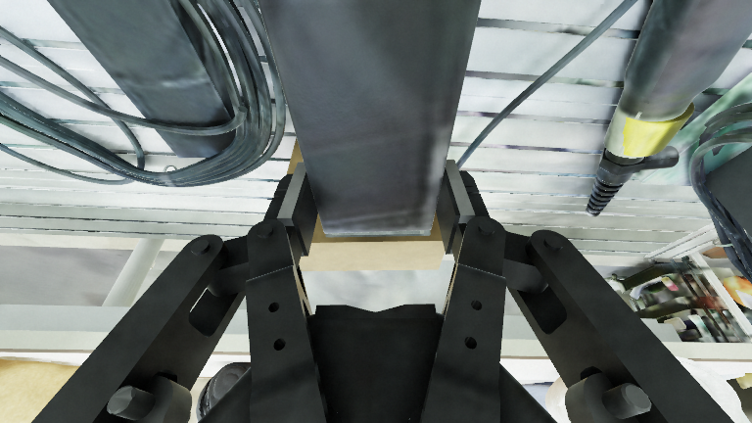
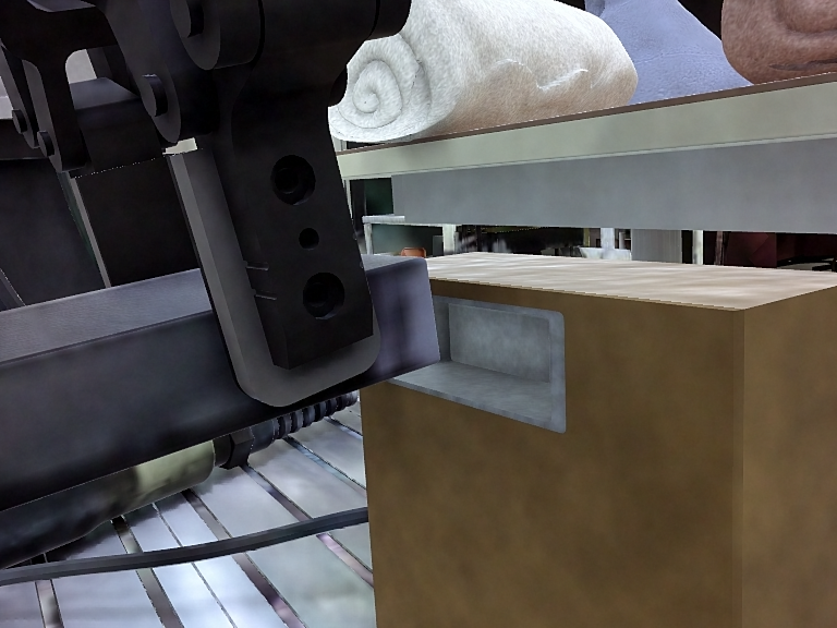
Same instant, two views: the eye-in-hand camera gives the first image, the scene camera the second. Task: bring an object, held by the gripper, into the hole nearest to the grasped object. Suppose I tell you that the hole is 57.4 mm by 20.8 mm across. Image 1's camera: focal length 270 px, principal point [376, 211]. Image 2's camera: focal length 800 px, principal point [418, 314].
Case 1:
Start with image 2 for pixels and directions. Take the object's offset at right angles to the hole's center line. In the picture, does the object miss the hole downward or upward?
It misses upward in the picture.

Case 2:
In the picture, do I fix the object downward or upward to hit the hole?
Fix it downward in the picture.

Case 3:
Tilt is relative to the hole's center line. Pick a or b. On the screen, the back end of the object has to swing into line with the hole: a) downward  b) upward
b

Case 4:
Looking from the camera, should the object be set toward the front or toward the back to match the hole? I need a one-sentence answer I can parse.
It should be set toward the back.

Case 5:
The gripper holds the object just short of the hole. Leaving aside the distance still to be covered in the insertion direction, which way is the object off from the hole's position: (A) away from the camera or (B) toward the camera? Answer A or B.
B
